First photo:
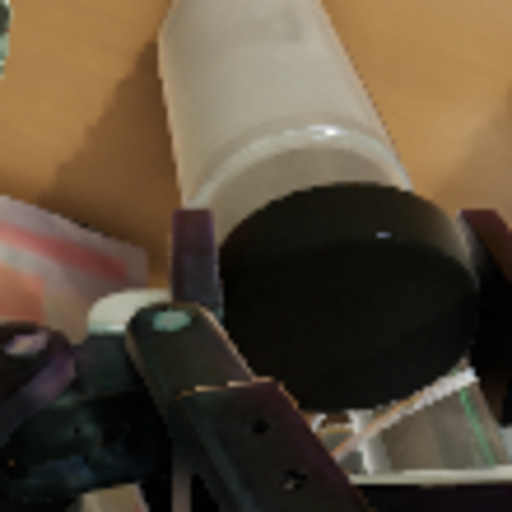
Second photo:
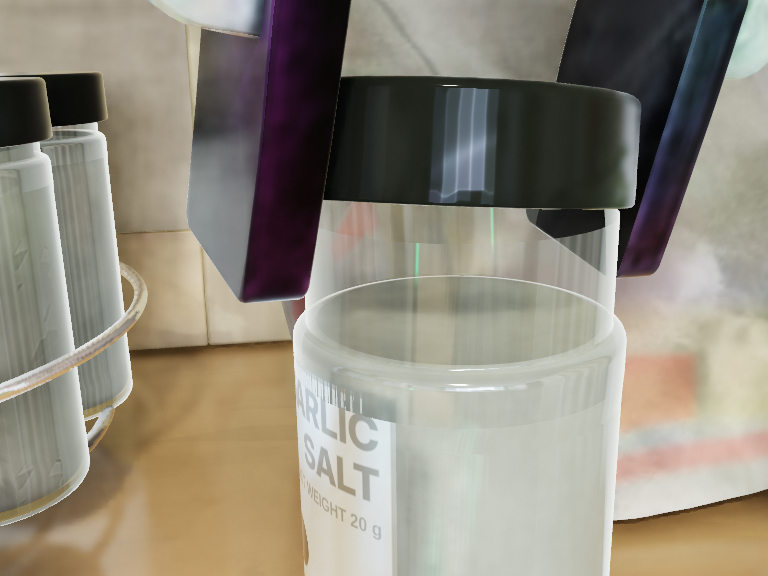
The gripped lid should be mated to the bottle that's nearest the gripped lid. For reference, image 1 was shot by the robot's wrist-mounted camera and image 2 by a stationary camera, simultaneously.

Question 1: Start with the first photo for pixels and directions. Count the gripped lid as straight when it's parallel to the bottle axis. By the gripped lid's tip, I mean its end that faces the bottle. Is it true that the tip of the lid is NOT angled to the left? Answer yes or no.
yes
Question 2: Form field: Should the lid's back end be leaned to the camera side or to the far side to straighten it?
The back end should be leaned 3° to the camera side.
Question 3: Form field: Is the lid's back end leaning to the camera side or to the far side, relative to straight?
The back end leans 3° to the far side.
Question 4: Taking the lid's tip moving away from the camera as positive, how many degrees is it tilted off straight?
-3°
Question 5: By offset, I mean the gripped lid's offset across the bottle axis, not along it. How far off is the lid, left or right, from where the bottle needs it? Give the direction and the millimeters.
3.2 mm right
